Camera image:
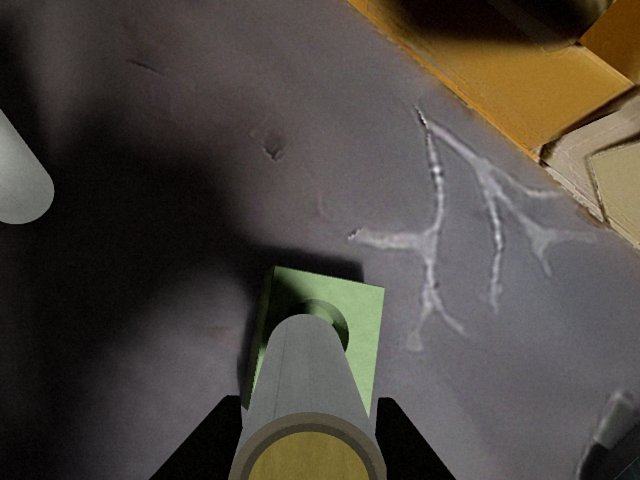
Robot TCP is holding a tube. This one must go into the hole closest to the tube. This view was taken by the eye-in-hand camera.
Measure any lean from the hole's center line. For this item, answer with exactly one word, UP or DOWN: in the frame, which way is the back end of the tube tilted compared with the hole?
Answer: DOWN

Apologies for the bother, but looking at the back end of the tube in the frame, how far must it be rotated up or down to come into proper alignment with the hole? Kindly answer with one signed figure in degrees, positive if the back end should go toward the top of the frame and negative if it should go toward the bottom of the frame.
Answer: +12°

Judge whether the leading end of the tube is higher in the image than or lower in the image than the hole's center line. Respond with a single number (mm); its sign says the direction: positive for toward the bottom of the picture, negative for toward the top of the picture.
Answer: +6.3

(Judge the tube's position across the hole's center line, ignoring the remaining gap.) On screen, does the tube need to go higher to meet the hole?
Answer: Yes

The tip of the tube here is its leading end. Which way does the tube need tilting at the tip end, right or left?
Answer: Left

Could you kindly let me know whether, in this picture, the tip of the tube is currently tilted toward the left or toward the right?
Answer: The tip is tilted toward the right.

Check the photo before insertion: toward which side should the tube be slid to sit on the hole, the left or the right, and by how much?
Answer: The right, 6.9 mm

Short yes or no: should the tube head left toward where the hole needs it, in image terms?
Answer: No

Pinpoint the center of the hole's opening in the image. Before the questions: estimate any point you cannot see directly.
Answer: [314, 335]

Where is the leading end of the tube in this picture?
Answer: [304, 351]

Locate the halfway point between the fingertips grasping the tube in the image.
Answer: [309, 419]

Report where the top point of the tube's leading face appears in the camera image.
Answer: [304, 313]

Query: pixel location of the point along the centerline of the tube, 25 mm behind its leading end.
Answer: [304, 367]

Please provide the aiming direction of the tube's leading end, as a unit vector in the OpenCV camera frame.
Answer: [-0.04, -0.02, 1.00]

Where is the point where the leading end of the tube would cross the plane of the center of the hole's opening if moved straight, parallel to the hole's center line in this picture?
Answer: [298, 350]

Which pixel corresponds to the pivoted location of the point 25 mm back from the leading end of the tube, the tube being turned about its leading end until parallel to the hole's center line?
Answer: [321, 351]
